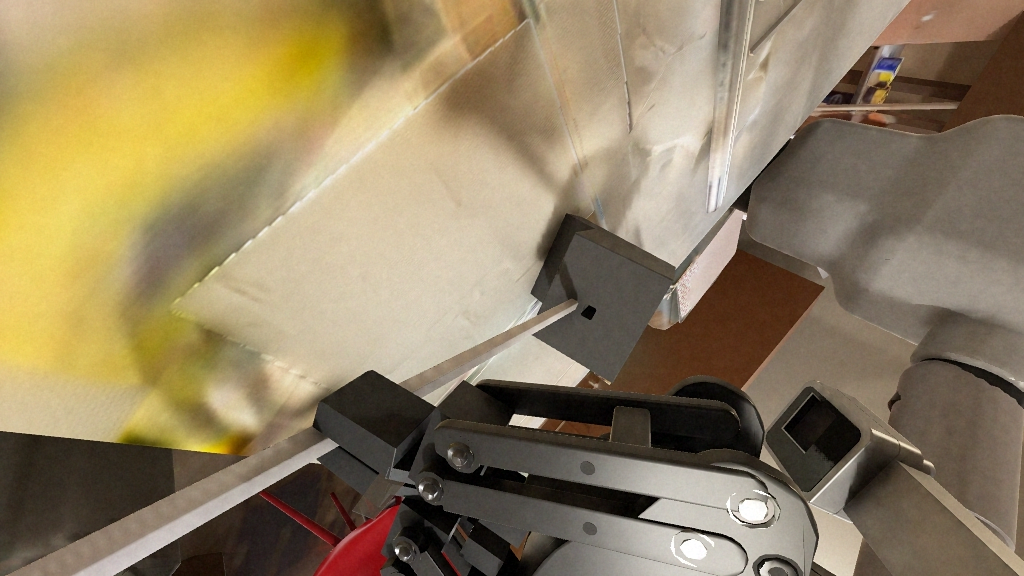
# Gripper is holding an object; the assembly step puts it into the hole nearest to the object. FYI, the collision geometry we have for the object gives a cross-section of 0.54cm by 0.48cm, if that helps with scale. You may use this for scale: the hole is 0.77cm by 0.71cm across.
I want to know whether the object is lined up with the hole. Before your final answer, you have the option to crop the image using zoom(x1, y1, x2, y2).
zoom(510, 260, 610, 360)
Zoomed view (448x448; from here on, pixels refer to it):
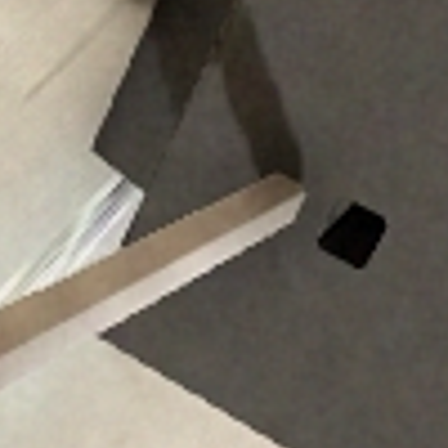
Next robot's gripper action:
Tilt the object's back end 4.8 degrees to the right, pivoting on its leading end. Shift the object 8 mm to the right and 4 mm toward the bottom of the picture. Then slide it straight in.
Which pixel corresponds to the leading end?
[282, 198]
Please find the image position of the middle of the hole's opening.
[351, 233]
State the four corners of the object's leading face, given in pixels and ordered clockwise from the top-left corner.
[274, 170], [307, 189], [289, 226], [257, 206]
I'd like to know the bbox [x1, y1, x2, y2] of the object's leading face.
[257, 170, 307, 226]
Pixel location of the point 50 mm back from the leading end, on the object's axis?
[106, 291]
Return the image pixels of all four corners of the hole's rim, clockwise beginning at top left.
[339, 193], [390, 221], [363, 272], [312, 244]
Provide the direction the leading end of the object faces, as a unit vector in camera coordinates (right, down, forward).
[0.49, -0.15, 0.86]
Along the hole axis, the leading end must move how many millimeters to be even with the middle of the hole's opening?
3 mm
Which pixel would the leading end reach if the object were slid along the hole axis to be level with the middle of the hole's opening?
[288, 192]
